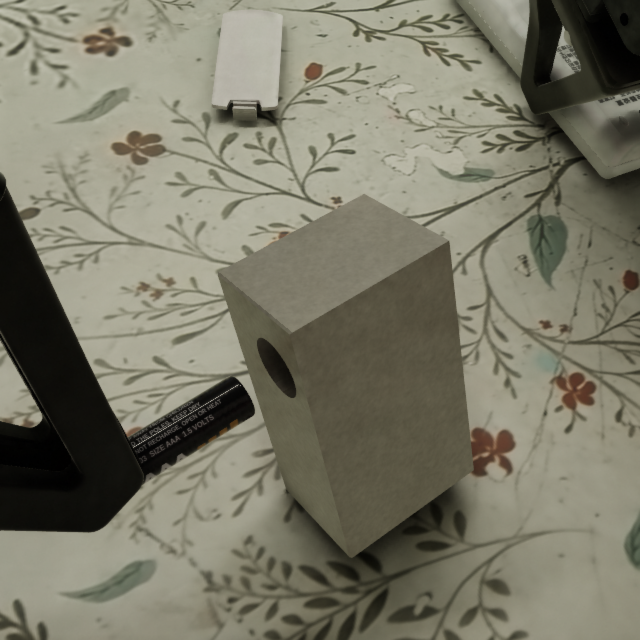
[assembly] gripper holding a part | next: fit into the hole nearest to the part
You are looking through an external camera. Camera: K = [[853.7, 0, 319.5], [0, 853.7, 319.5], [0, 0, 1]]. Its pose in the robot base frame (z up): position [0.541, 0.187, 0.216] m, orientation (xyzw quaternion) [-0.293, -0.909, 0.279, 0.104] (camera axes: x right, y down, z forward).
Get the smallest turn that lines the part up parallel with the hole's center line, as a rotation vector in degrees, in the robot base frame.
[0, 0, 0]
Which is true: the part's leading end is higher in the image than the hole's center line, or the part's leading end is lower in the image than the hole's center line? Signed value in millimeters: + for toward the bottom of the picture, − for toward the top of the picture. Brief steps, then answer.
Leading end at (244, 394), hole at (276, 368)
Gap along the axis ≈ 9.1 mm
Pushed straight in, it lands at (278, 373)
Its miss has a component of 5.8 px toward the bottom of the picture
Scale that way ≈ 4.44 px/mm
Offset = 5.8 / 4.44 = 1.3 mm
Final answer: +1.3
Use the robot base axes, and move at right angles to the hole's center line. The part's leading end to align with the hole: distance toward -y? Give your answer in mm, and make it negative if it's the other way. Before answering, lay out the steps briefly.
Move toward the bottom of the picture ≈ -1.3 mm, along [0.00, 0.89, -0.45]
Move further from the camera ≈ -0.9 mm, along [0.00, -0.45, -0.89]
y: -1.3 × 0.89 + -0.9 × -0.45 = -0.8 mm
Final answer: +0.8
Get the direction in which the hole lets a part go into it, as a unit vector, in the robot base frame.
[-1.00, 0.00, 0.00]
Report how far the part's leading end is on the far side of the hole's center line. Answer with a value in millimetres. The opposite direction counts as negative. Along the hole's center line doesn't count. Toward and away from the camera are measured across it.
+0.9
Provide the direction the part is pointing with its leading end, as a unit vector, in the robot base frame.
[-1.00, 0.00, 0.01]
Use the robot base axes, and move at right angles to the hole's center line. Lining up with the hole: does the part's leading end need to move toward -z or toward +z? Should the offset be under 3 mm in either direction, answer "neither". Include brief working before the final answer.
Move toward the bottom of the picture ≈ -1.3 mm, along [0.00, 0.89, -0.45]
Move further from the camera ≈ -0.9 mm, along [0.00, -0.45, -0.89]
z: -1.3 × -0.45 + -0.9 × -0.89 = 1.4 mm
Final answer: neither
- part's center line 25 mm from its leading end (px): (145, 454)
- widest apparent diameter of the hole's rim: 70 px
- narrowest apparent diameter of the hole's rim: 20 px
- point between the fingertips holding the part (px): (94, 479)
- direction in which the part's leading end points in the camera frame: [0.80, -0.48, 0.35]
